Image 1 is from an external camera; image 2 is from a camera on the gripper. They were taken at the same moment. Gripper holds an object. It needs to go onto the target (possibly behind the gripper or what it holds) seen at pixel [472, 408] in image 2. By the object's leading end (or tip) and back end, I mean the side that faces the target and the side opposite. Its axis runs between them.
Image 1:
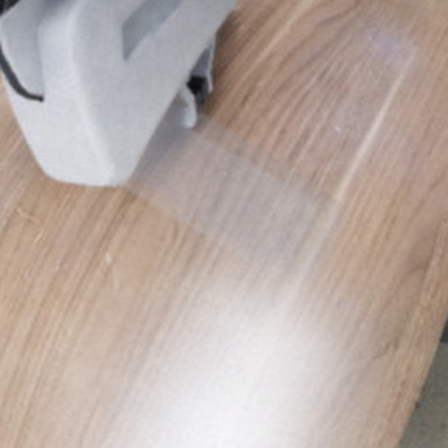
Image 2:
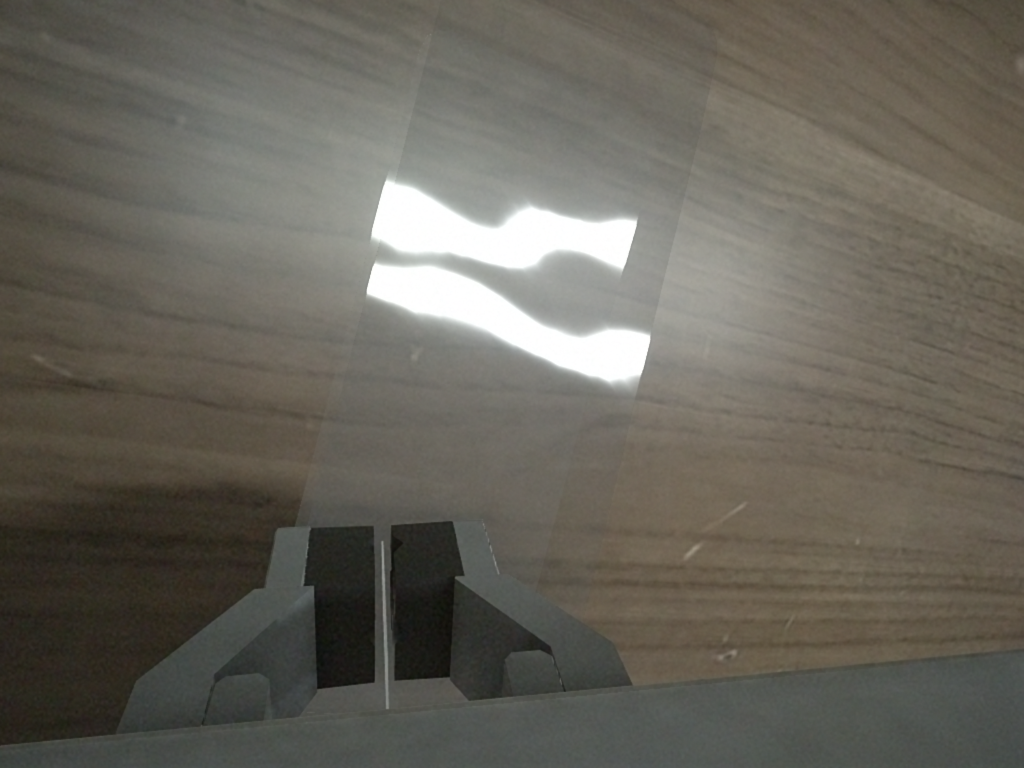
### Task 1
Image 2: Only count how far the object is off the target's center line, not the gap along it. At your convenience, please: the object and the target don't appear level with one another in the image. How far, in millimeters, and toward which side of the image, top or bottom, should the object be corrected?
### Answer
Toward the bottom, 17.9 mm
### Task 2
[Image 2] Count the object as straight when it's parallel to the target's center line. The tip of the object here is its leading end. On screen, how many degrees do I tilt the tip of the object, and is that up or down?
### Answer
4.2°, up
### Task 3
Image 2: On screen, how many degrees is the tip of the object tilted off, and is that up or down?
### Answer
4.2°, down
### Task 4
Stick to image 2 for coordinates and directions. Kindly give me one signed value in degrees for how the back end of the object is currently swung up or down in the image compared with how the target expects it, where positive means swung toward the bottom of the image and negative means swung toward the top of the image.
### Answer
-4.2°
